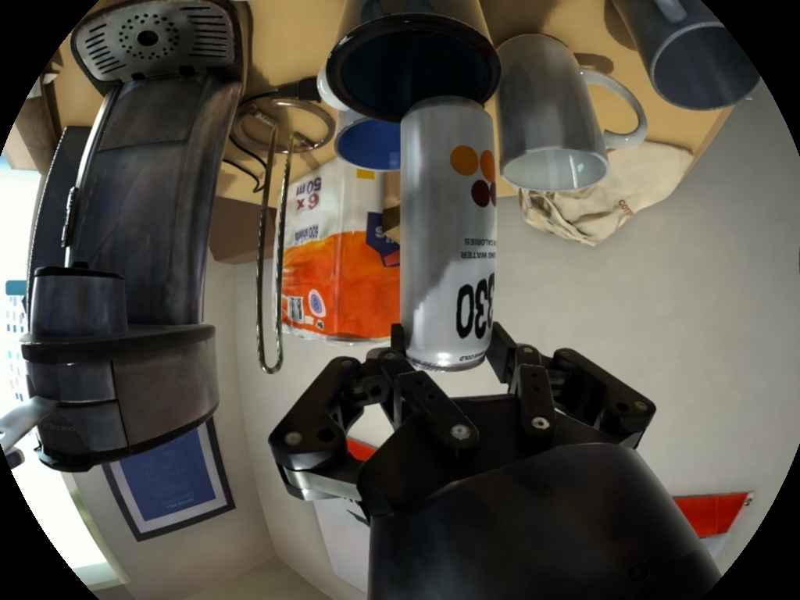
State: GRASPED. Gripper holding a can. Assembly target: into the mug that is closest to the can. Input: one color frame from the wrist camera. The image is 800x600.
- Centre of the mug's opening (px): (412, 80)
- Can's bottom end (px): (446, 113)
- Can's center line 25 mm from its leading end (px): (448, 150)
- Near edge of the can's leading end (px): (447, 94)
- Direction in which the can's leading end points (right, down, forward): [-0.01, -0.99, -0.16]
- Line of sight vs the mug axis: 48 degrees
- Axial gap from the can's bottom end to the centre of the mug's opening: 17.7 mm

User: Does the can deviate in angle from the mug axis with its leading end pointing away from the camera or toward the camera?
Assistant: Toward

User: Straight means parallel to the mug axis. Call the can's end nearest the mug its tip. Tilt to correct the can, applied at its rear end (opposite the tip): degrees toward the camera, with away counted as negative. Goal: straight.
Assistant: 9°

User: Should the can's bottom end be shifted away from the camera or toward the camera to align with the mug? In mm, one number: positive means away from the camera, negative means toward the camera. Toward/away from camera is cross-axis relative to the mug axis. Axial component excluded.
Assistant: -11.3
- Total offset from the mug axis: 22.2 mm
